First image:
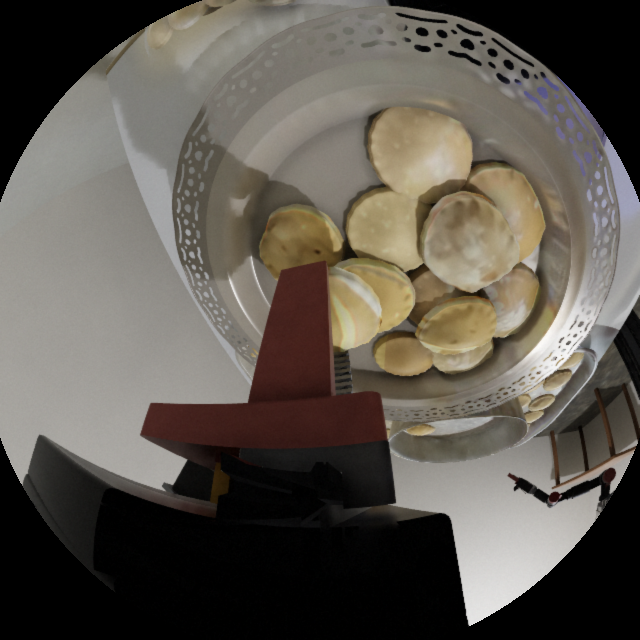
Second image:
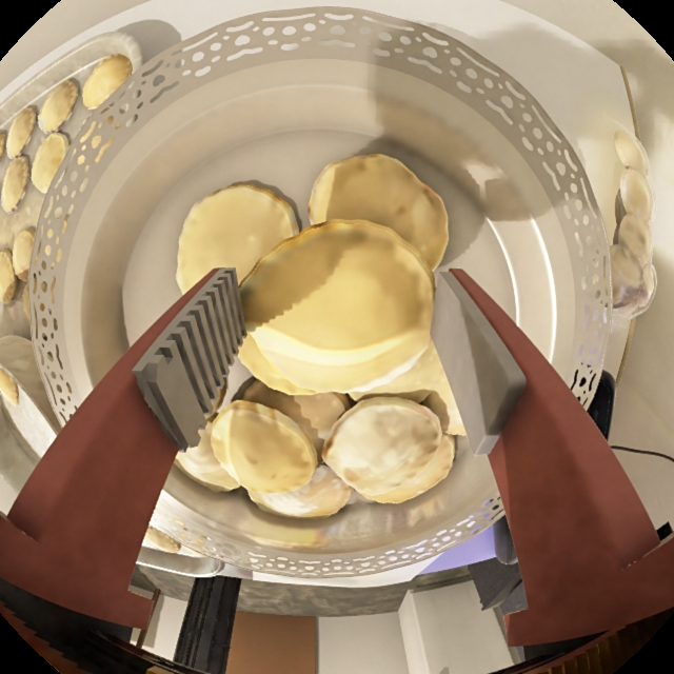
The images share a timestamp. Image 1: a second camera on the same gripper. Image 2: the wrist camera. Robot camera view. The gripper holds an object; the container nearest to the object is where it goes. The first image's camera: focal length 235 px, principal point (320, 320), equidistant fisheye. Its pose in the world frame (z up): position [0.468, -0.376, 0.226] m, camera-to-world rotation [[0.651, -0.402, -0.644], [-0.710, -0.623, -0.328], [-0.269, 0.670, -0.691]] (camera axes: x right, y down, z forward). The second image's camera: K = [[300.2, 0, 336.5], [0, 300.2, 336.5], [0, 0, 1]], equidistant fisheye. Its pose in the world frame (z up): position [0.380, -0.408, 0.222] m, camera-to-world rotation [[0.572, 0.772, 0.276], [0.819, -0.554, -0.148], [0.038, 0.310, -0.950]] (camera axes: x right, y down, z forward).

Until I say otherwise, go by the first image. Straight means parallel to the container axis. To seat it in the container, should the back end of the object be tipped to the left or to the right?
left

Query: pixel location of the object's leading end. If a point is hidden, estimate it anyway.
(332, 315)

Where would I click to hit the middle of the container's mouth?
(380, 300)

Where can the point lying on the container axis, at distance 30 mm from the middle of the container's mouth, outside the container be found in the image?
(375, 340)

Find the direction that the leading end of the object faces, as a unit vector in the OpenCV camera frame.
[0.18, -0.72, 0.67]

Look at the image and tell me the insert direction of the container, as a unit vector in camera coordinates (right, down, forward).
[0.27, -0.67, 0.69]

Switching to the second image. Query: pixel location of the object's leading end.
(336, 314)

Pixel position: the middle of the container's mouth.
(316, 360)

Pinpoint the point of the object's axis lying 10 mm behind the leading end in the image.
(334, 327)

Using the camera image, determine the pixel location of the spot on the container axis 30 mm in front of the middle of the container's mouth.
(313, 403)

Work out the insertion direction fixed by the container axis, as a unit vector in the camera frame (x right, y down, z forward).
[-0.04, -0.31, 0.95]

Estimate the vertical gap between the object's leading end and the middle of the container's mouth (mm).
20.3 mm

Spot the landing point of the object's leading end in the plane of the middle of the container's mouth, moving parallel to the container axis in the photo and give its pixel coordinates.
(333, 299)

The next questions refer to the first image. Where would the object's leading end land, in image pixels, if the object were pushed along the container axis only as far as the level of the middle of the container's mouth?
(340, 291)
